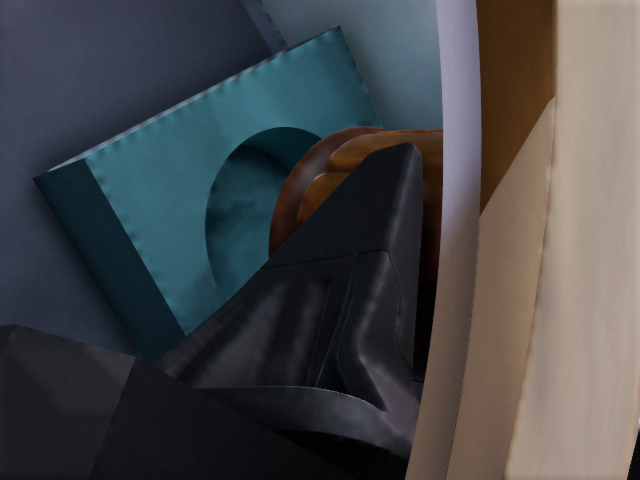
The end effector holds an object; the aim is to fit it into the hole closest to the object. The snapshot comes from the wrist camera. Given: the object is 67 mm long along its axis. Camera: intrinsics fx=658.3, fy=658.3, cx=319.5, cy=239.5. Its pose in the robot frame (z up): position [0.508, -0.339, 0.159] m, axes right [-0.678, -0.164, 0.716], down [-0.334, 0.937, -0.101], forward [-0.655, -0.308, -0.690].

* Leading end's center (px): (359, 250)
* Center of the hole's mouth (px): (301, 239)
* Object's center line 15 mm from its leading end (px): (406, 253)
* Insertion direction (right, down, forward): [-0.72, 0.10, 0.69]
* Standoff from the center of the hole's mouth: 22.1 mm
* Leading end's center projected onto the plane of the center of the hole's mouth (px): (299, 257)

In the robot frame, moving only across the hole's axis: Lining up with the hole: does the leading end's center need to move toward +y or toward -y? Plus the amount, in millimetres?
5.1 mm -y

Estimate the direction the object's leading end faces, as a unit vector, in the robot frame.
[0.04, -0.14, -0.99]

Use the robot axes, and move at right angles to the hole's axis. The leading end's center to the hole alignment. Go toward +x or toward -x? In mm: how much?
0.5 mm +x

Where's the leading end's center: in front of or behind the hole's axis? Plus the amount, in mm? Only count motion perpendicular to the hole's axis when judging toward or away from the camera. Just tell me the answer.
1.7 mm in front

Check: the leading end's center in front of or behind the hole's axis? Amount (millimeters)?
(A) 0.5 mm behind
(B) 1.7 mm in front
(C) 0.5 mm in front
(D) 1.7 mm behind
B

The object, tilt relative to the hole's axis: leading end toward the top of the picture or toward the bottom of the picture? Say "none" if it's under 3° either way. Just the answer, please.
Up

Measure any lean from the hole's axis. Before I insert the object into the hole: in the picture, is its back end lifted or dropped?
Dropped

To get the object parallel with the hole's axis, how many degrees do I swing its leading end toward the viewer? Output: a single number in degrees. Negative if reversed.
1
